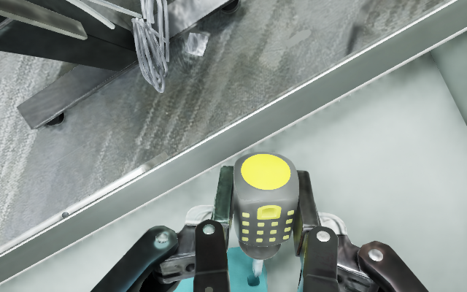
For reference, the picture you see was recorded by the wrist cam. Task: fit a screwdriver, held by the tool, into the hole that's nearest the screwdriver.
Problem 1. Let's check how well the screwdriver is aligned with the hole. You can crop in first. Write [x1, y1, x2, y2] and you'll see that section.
[200, 192, 300, 292]
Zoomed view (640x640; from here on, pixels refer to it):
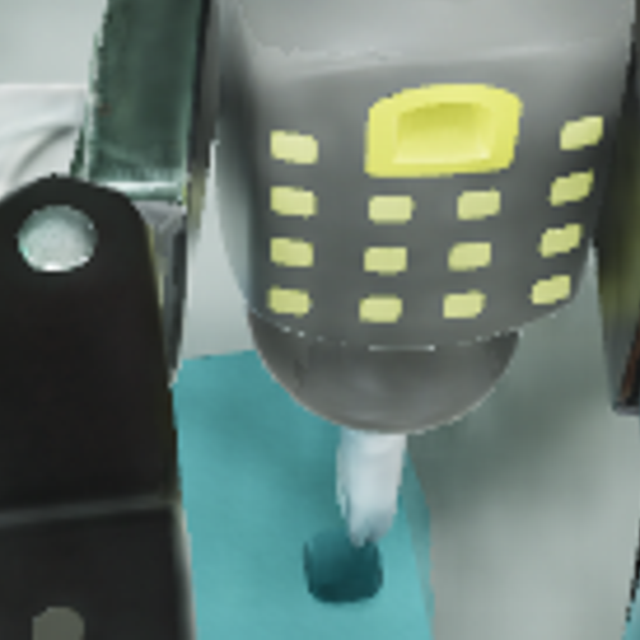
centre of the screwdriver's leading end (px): (363, 535)
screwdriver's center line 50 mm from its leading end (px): (388, 251)
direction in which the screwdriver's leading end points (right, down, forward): [0.00, 0.73, 0.68]
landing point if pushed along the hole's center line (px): (363, 544)
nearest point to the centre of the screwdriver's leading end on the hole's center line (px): (342, 556)
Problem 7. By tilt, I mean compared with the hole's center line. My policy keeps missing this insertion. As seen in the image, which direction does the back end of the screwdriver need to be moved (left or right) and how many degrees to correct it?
Left, 3.0 degrees
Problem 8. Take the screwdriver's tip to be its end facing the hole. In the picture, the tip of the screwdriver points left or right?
left
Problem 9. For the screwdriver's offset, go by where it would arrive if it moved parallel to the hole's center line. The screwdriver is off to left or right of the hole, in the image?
Right
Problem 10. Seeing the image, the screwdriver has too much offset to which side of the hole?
The right
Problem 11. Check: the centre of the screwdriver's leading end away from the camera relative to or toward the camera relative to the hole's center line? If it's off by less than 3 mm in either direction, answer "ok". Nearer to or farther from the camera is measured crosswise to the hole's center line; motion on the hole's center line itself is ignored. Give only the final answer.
ok
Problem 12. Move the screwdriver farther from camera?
No
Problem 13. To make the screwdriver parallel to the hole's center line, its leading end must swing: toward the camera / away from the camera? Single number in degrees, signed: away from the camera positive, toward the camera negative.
-1.1
